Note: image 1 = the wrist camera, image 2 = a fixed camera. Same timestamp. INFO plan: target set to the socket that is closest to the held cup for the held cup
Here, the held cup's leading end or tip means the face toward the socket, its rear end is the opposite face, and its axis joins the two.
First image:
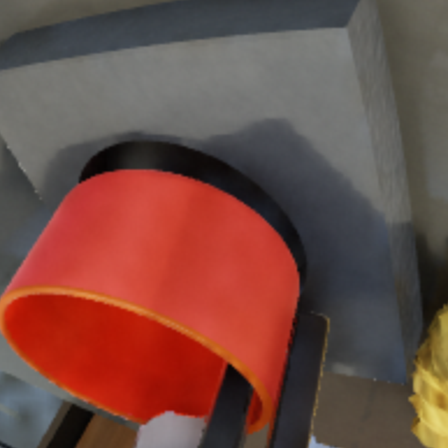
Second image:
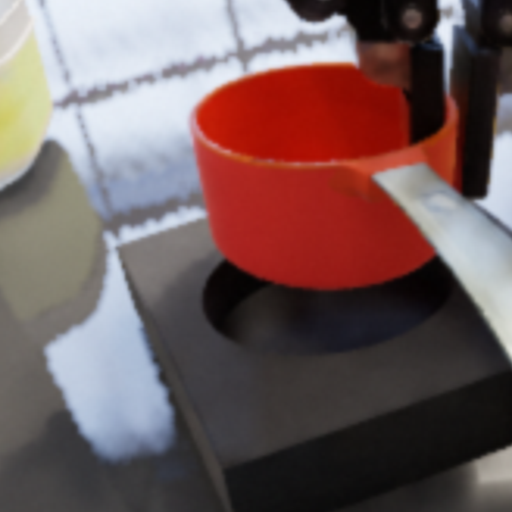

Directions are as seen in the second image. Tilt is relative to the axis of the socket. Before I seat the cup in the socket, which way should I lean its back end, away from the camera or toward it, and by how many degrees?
Away from the camera, by 2 degrees.
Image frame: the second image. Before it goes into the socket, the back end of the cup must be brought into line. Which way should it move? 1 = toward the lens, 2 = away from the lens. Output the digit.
2
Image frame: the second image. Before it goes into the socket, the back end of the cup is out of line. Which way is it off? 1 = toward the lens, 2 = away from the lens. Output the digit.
1
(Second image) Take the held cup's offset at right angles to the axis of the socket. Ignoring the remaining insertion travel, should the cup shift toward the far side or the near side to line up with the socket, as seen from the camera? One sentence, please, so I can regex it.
It should shift toward the near side.
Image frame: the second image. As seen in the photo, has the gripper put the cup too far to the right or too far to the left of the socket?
It has put it too far to the right.
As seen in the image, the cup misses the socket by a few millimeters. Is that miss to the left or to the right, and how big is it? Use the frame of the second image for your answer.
To the right, 3.0 mm
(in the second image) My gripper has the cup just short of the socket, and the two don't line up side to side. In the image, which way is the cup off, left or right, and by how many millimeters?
Right, 3.0 mm
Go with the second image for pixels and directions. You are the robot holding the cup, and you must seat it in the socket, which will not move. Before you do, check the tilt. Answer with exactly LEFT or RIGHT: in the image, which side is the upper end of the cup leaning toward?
RIGHT
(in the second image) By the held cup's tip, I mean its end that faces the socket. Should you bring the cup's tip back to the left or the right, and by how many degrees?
The right, 6°
